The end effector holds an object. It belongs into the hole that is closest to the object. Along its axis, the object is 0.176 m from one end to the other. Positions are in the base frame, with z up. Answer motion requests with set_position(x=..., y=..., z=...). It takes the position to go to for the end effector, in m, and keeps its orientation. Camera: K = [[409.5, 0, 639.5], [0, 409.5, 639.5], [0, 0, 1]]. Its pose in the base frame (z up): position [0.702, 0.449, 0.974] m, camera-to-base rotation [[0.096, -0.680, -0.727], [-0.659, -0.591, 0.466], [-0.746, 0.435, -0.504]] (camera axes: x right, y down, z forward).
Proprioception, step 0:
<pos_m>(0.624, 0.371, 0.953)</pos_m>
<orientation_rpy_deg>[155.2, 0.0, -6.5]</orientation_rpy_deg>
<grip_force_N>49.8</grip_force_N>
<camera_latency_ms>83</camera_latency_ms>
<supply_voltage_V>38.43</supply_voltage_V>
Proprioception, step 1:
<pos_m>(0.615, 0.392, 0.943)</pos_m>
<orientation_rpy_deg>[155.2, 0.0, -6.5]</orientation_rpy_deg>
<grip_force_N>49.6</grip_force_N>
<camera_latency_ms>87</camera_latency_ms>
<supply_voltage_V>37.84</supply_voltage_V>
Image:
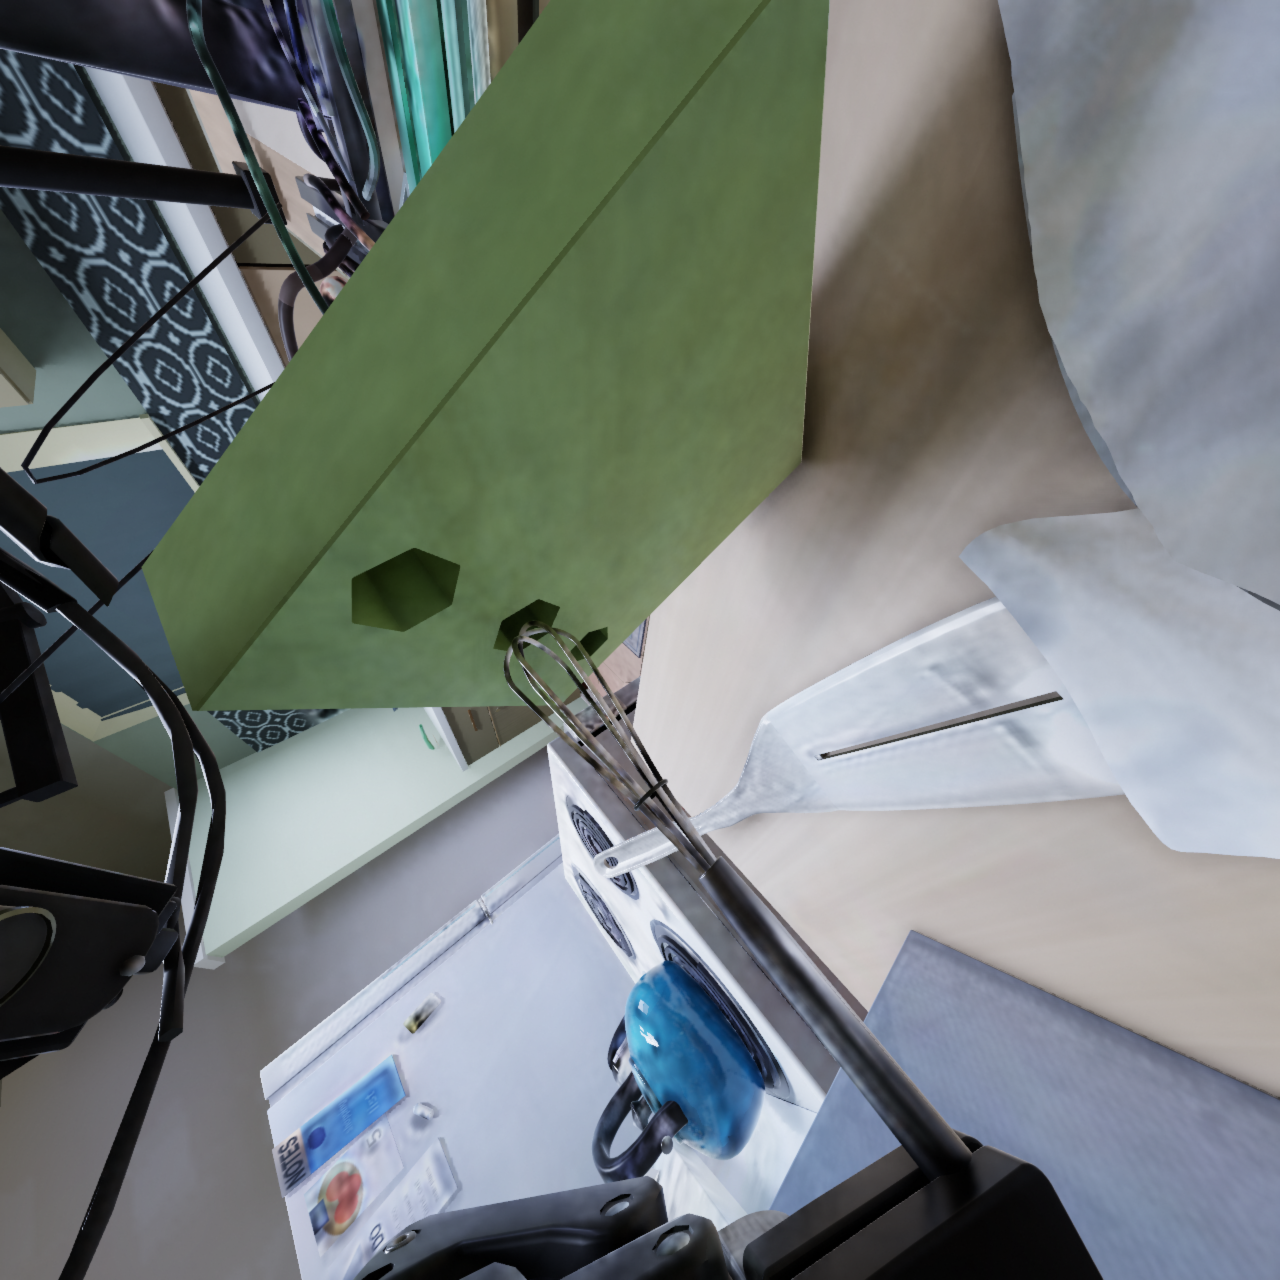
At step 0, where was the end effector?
(0.624, 0.371, 0.953)
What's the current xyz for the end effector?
(0.615, 0.392, 0.943)
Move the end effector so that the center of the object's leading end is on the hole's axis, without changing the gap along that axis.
set_position(x=0.610, y=0.393, z=0.939)
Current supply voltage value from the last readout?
37.84 V
